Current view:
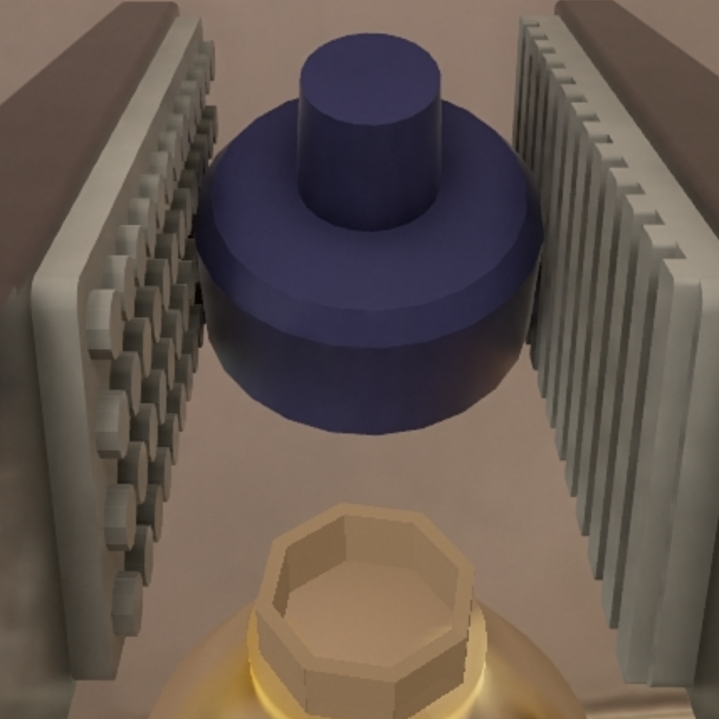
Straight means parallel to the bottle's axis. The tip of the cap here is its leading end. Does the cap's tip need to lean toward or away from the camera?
It needs to lean toward the camera.
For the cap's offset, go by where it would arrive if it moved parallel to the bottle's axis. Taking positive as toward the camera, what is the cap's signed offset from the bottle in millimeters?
-5.1 mm
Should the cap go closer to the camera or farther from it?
Closer
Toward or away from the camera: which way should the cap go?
Toward the camera
